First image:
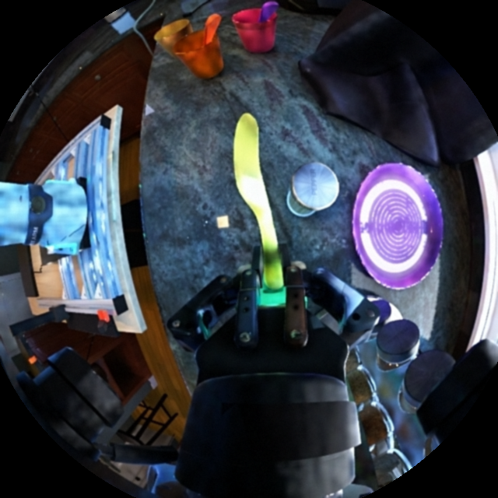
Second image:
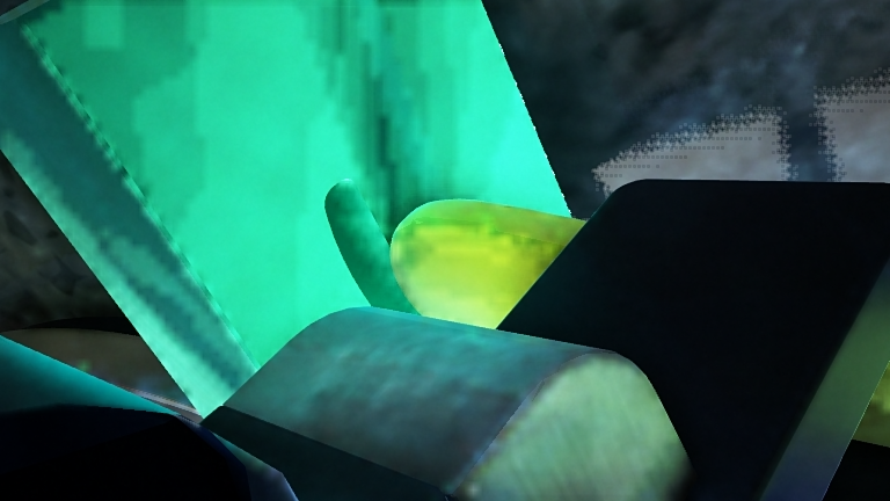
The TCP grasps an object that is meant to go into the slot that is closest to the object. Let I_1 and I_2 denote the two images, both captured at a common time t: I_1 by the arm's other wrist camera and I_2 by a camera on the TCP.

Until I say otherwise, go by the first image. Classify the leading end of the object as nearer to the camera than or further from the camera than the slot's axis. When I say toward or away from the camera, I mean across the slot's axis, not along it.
further
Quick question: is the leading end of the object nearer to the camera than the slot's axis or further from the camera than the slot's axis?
further
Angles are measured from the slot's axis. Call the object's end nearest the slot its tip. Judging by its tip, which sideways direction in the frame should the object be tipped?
Left
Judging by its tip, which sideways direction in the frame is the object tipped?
Right
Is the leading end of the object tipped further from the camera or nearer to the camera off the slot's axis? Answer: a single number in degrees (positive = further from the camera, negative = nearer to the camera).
0.8
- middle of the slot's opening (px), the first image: (273, 291)
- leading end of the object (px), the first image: (276, 288)
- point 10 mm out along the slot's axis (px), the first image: (272, 285)
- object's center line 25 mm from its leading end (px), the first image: (273, 272)
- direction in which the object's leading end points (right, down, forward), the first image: [0.22, 0.79, 0.57]
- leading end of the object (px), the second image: (411, 277)
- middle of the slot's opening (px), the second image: (375, 269)
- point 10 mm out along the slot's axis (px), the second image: (429, 279)
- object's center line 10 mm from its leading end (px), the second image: (464, 285)
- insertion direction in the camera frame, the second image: [-0.65, -0.09, 0.75]
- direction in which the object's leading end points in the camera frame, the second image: [-0.62, -0.07, 0.78]
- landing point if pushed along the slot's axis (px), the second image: (406, 276)
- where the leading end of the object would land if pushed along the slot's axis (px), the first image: (276, 288)
